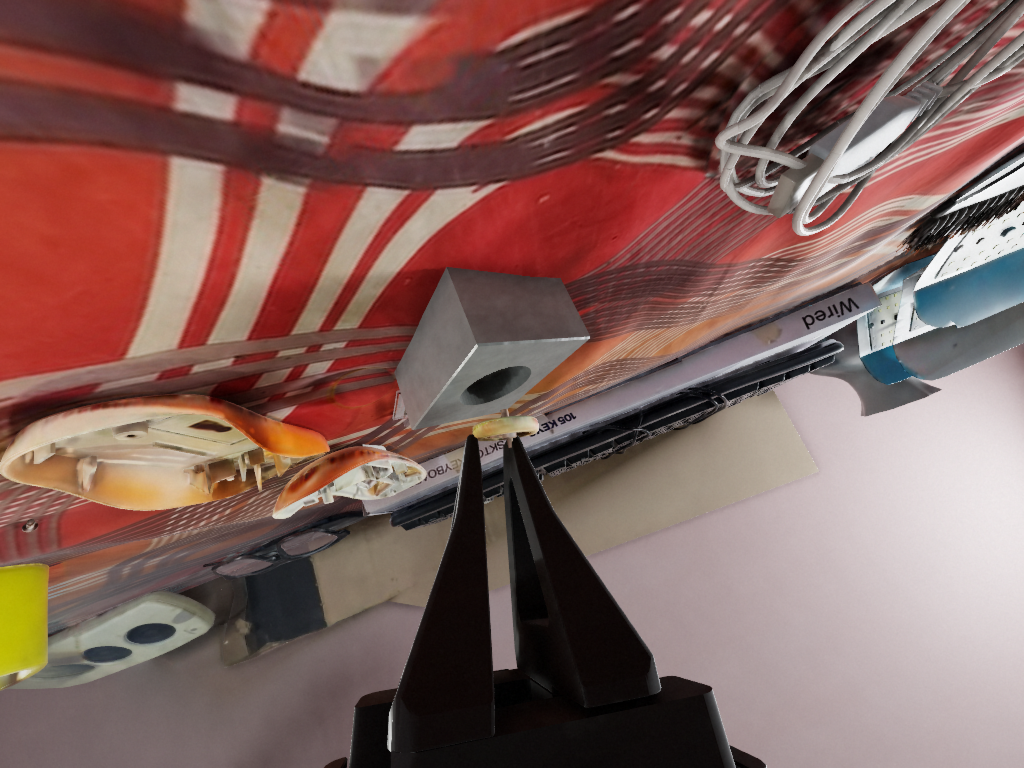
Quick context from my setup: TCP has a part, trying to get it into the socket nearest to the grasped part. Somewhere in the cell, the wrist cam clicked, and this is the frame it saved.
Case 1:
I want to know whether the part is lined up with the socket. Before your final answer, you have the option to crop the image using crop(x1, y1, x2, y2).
crop(430, 350, 550, 470)
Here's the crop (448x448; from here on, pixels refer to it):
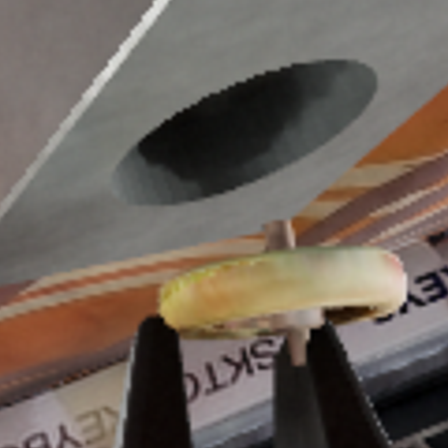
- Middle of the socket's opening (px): (245, 138)
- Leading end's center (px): (277, 222)
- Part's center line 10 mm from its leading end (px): (288, 323)
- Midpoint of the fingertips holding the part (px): (226, 334)
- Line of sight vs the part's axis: 80 deg
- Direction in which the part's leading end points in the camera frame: [-0.12, -0.96, 0.24]
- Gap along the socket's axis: 6.5 mm
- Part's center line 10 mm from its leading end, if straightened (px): (313, 315)
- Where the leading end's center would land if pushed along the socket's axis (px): (253, 164)
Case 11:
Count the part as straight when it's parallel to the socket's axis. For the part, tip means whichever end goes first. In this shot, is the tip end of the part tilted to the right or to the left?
It's tilted to the right.
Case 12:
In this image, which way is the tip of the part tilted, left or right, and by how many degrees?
Right, 15 degrees
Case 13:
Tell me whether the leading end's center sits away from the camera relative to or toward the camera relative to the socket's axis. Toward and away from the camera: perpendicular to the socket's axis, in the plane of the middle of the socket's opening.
Away
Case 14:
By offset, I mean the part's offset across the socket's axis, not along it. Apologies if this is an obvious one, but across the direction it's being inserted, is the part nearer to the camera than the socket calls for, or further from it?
further
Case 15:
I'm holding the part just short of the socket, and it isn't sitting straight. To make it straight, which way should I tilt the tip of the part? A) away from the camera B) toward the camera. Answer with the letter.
A
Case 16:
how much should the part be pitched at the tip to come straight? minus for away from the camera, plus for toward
-4°
